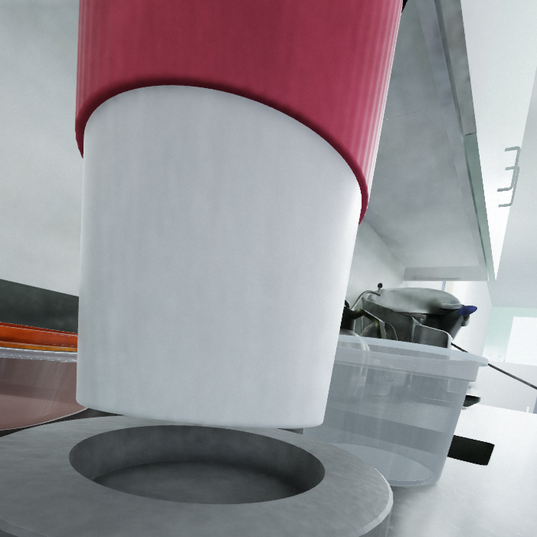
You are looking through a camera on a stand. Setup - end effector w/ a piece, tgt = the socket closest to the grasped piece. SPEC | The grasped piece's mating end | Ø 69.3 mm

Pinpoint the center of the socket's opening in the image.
[209, 452]
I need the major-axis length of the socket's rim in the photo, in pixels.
256 px
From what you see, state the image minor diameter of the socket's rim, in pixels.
77 px
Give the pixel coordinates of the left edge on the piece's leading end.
[84, 400]
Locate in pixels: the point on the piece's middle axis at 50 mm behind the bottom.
[228, 245]
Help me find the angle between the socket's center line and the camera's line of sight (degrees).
73.2°
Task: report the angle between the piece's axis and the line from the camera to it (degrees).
85.3°
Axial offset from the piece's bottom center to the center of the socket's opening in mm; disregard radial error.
12.9 mm
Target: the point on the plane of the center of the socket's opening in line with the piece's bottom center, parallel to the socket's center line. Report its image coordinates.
[205, 453]
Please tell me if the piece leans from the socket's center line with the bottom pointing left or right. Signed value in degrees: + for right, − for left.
0.9
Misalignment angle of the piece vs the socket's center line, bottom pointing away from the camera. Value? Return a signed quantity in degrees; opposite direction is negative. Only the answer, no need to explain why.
-5.5
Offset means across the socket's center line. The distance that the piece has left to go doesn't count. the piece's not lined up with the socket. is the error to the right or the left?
to the left
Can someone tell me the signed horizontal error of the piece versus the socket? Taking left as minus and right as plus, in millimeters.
-1.3 mm
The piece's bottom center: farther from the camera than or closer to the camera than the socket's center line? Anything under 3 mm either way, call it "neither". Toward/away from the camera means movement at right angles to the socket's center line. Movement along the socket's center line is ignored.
neither
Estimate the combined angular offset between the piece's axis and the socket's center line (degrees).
5.6°
